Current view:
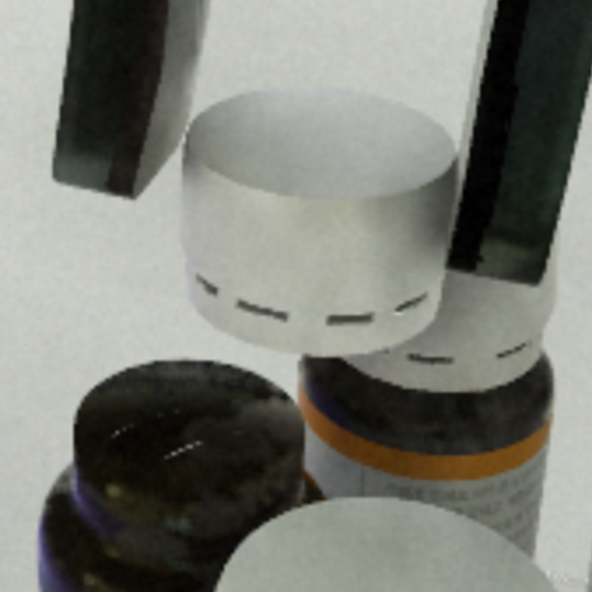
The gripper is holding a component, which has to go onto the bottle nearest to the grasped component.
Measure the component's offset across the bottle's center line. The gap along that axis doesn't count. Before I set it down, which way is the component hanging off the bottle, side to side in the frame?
Right
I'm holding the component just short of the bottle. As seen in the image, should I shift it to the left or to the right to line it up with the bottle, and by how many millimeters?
To the left, 9.2 mm
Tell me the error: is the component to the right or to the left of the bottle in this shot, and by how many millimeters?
To the right, 9.2 millimeters
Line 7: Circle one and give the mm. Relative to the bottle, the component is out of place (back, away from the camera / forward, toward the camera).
Back, away from the camera, 8.2 mm
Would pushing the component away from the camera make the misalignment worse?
Yes
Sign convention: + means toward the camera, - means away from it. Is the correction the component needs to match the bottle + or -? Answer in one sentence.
The correction is +.
